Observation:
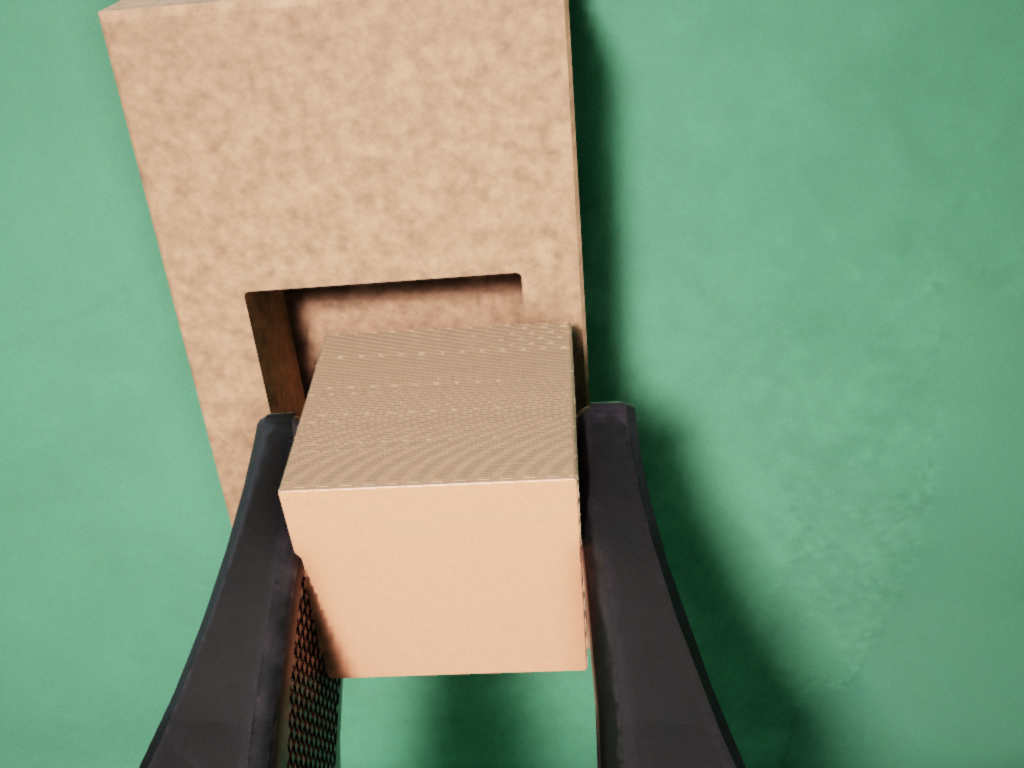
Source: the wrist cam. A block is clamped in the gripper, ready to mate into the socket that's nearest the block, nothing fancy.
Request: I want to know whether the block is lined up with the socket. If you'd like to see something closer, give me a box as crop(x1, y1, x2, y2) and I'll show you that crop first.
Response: crop(30, 20, 660, 650)
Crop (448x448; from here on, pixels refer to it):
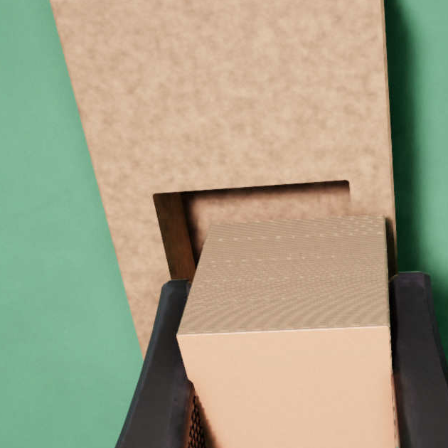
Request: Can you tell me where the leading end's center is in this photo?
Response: [305, 285]
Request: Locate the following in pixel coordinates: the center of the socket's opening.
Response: [262, 270]
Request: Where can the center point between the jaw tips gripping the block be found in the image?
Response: [299, 298]
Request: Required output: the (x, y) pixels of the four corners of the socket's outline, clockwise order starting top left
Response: [151, 193], [349, 179], [362, 338], [186, 349]
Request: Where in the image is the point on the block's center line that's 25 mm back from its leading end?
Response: [295, 382]
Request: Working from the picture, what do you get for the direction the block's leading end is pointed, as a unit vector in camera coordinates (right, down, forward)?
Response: [0.02, -0.58, 0.81]
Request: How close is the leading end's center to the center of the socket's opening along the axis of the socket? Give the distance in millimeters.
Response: 3.2 mm
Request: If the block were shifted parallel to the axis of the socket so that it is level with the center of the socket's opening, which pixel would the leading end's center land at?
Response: [306, 276]
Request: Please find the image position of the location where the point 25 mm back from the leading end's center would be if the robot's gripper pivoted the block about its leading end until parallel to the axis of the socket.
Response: [296, 368]
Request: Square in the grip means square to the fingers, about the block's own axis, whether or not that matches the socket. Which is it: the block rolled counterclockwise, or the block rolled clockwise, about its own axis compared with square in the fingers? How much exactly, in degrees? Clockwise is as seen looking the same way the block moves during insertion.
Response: Counterclockwise, 1°
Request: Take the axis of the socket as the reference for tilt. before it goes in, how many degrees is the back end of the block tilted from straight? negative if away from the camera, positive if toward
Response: -7°
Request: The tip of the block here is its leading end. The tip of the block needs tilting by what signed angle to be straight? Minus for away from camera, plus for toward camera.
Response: -7°
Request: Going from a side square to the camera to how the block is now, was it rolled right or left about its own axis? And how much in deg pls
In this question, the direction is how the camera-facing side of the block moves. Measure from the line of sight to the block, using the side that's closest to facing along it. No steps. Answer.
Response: Left, 11°
